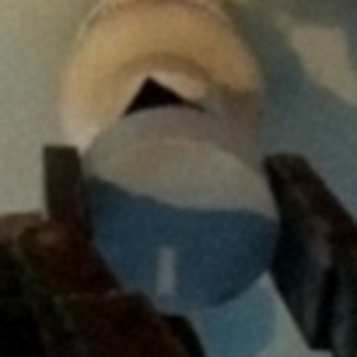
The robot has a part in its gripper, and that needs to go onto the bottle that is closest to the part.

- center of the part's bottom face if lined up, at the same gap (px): [165, 181]

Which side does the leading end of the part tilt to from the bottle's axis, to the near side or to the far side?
near side

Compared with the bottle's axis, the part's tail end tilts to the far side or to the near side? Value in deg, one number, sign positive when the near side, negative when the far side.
-8
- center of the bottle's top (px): [161, 132]

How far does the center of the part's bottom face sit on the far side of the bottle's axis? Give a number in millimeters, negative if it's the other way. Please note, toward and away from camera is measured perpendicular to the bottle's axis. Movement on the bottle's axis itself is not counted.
2.4

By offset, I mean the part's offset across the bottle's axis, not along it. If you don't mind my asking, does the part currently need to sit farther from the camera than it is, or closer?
closer
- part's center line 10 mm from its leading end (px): [171, 217]
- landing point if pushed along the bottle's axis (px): [163, 141]
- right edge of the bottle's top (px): [226, 127]
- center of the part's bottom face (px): [168, 192]

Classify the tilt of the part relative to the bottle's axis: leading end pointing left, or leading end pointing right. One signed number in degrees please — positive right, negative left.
-1

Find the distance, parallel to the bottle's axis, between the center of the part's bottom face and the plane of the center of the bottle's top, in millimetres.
Can't tell exactly from this far: roughly 14 to 36 mm. A closer look would help.
